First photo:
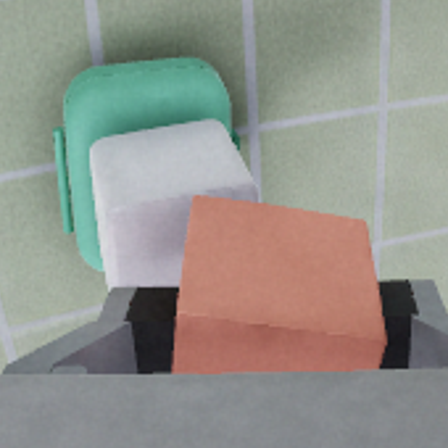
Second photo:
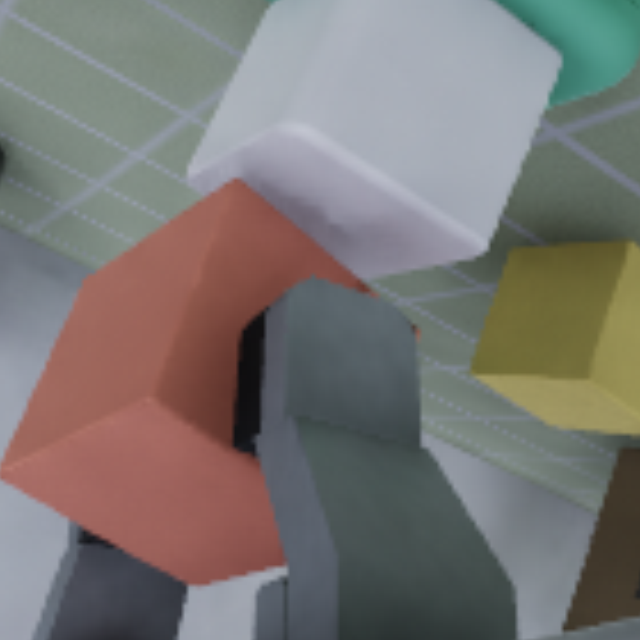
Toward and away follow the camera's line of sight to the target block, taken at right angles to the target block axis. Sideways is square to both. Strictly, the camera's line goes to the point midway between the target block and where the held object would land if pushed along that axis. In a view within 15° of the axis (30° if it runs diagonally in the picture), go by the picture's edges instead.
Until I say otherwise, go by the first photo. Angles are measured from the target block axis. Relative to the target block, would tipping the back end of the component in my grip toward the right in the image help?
Yes
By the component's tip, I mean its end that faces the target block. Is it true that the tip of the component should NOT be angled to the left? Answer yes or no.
no
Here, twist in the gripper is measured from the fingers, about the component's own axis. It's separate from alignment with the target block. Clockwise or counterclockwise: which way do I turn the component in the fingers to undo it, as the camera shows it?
counterclockwise
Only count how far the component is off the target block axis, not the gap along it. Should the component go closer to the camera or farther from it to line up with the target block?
Closer
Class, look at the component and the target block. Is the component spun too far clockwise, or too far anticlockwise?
clockwise
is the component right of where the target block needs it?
yes
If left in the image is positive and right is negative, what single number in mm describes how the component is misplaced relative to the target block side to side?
-13.5 mm
